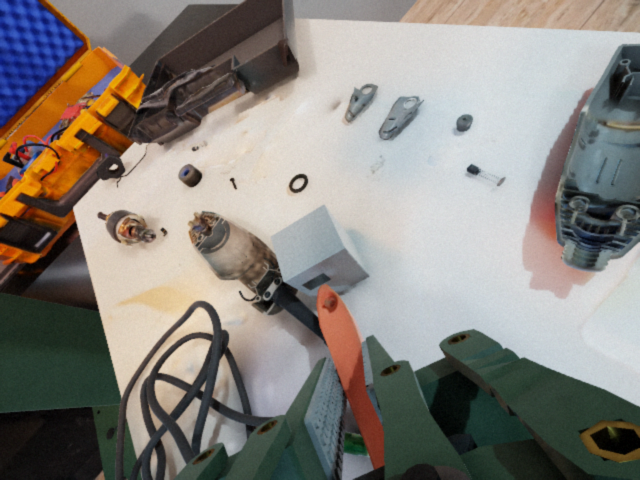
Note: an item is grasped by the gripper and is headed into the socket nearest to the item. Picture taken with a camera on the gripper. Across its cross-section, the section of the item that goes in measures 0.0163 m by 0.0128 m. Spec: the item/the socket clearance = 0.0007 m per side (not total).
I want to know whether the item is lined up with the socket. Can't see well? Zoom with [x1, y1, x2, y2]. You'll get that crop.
[250, 240, 380, 370]
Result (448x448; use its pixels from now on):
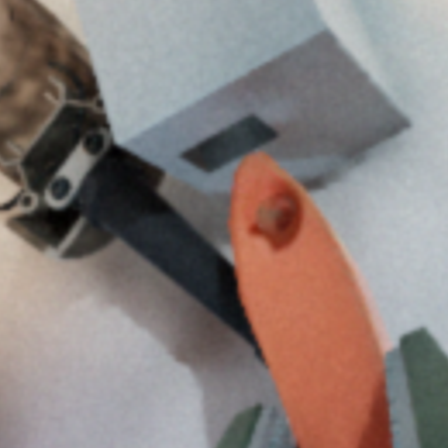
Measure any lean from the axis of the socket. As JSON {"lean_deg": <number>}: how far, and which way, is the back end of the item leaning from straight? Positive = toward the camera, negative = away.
{"lean_deg": 13}
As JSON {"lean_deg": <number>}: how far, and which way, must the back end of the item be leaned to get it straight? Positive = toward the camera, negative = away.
{"lean_deg": -13}
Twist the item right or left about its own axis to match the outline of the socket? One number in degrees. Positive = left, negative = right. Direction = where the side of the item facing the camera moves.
8
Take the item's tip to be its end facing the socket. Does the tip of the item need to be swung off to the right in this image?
No.
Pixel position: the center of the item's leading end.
(261, 170)
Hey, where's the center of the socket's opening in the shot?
(229, 144)
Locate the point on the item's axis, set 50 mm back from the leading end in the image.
(340, 413)
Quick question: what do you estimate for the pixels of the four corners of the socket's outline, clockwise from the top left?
(176, 155), (252, 113), (280, 135), (208, 174)
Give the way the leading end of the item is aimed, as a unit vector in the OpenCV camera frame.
[-0.23, -0.64, 0.73]
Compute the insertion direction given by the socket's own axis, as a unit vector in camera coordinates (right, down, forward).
[-0.32, -0.77, 0.56]
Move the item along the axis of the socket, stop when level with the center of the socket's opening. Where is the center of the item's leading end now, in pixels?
(248, 137)
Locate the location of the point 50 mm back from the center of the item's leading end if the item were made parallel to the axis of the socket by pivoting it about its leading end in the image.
(359, 428)
